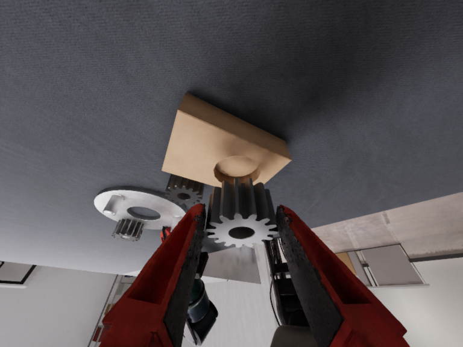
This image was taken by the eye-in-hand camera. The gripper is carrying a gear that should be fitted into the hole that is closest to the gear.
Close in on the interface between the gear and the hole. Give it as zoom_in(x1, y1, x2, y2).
zoom_in(160, 70, 340, 250)
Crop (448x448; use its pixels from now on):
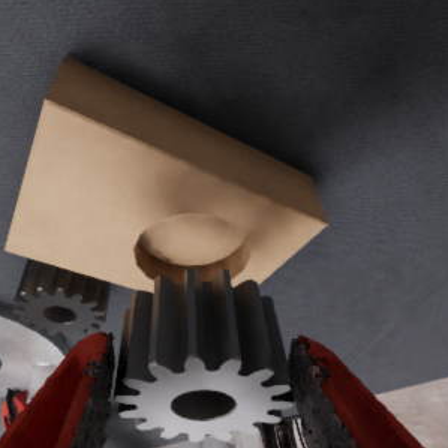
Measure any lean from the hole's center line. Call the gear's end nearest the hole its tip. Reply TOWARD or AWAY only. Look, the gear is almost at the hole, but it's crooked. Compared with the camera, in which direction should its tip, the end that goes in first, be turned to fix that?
TOWARD
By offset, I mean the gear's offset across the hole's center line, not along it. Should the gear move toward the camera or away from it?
away
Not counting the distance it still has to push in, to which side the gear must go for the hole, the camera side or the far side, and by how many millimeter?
To the far side, 15 mm.
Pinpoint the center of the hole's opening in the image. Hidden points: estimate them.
[192, 256]
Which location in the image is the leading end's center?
[199, 319]
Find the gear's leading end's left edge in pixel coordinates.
[125, 321]
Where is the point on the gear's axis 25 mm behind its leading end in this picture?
[203, 403]
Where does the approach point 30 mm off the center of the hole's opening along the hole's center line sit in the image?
[193, 325]
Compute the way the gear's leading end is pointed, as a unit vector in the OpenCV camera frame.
[0.01, -0.68, 0.73]
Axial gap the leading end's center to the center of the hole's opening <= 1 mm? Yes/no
no
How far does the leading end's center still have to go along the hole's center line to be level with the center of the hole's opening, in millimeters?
37 mm
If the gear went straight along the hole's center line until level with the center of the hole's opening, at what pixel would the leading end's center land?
[196, 227]
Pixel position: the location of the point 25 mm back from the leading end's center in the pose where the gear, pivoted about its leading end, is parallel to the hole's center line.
[203, 408]
